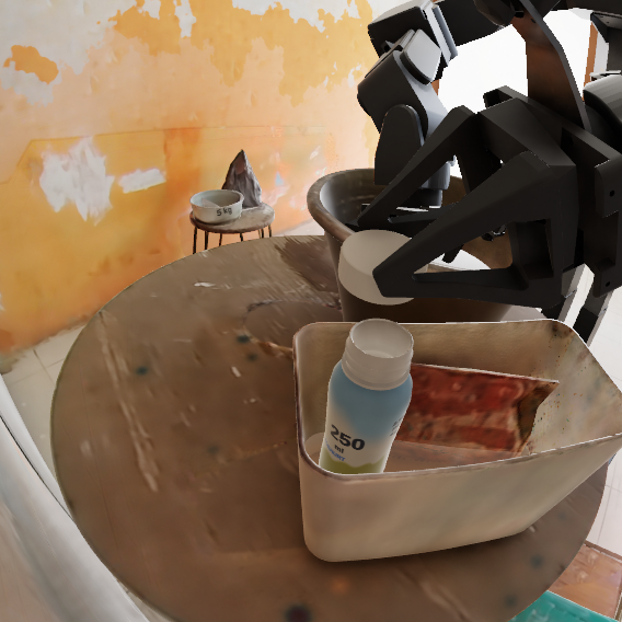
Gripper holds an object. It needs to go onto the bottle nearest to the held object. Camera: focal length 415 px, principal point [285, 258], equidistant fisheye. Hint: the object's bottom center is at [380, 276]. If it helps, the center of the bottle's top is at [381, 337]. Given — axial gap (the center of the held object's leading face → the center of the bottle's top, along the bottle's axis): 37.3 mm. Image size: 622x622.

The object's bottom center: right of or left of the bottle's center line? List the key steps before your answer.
Bottom at [380, 276], bottle at [381, 337]
Gap along the axis ≈ 37.3 mm
Pushed straight on, it lands at [369, 337]
Its miss has a component of 11.8 px left
Scale that way ≈ 1.89 px/mm
Offset = 11.8 / 1.89 = 6.2 mm
Answer: Left

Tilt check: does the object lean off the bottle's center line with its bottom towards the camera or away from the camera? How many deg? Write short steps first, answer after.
If it were straight, the object would be seen about 60° from end-on
It's seen about 53° from end-on
Its tail end leans 60 - 53 = 7° towards the camera, so its bottom points away from the camera
Answer: Away, 7°

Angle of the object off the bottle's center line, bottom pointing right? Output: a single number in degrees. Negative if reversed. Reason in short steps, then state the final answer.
Bottom at [380, 276]
10 mm back along its center line: [383, 259]
If it were straight, that would be at [383, 257]
The difference has a component of 0.7 px right
At about 2.15 px/mm, that's 0.7 / 2.15 = 0.3 mm
Its tail end leans asin(0.3 / 10) = 2° that way, so its bottom points left
Answer: -2

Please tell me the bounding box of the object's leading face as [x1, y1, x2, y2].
[337, 251, 421, 304]

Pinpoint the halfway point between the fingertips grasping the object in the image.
[368, 254]

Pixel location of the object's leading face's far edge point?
[385, 253]

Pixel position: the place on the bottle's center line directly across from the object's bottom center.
[393, 276]
